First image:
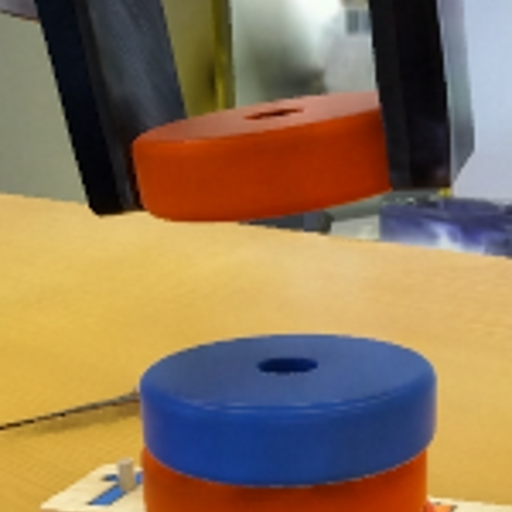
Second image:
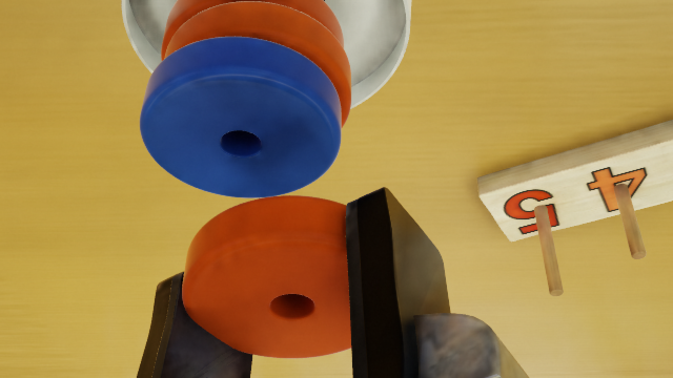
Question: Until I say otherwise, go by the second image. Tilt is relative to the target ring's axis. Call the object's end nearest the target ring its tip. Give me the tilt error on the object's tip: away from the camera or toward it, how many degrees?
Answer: Away from the camera, 7°

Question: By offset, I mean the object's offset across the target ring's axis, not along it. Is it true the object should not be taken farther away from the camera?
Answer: Yes

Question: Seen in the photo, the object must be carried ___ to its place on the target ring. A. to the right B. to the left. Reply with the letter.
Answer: B

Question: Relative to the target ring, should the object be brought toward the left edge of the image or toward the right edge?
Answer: It should be brought toward the left edge.
